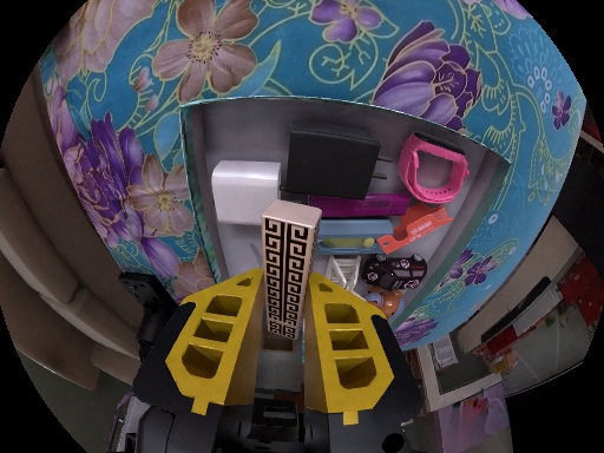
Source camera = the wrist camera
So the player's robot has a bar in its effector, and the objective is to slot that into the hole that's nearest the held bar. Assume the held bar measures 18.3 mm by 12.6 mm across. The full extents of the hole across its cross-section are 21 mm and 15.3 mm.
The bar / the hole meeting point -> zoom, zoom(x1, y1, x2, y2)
zoom(210, 240, 350, 380)
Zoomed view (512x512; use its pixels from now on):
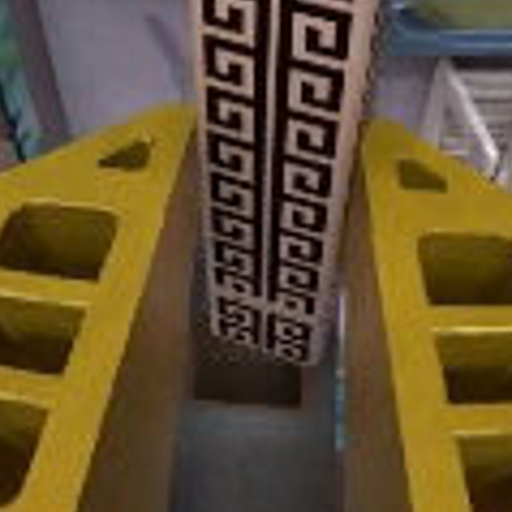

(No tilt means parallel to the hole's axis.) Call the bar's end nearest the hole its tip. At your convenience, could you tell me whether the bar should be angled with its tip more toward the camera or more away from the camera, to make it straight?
Away

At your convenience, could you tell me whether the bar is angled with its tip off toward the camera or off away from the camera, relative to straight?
Toward

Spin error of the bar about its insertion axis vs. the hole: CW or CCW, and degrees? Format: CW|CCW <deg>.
CW 15

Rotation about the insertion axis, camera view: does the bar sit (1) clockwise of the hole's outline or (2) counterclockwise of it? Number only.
1

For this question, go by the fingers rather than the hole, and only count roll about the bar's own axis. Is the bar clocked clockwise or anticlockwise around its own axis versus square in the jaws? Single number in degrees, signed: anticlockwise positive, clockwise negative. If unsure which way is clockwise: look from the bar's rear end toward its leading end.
-16

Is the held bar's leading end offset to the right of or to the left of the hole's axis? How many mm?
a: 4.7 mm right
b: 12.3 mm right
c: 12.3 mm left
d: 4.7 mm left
a

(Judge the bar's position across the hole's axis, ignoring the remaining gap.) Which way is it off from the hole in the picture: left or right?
Right

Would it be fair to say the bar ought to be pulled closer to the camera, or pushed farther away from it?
pulled

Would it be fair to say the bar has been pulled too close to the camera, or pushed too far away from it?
pushed

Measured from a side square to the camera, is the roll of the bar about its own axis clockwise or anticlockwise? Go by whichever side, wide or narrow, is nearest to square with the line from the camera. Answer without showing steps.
Clockwise
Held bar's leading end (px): (274, 323)
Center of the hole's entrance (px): (245, 363)
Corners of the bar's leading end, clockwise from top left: (236, 277), (337, 308), (315, 371), (209, 337)
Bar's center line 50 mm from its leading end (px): (285, 120)
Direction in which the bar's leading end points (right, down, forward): [-0.08, 0.82, 0.57]
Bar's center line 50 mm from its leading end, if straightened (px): (284, 151)
